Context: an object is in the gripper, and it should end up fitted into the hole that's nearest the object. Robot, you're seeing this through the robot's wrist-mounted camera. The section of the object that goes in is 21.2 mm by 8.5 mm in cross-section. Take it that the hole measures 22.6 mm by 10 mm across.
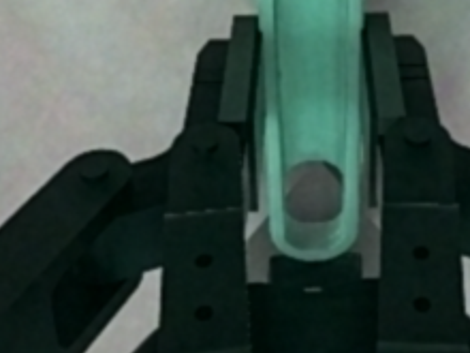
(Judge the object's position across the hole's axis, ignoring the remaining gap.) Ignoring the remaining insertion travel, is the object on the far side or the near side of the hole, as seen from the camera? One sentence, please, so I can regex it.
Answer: It is on the far side.
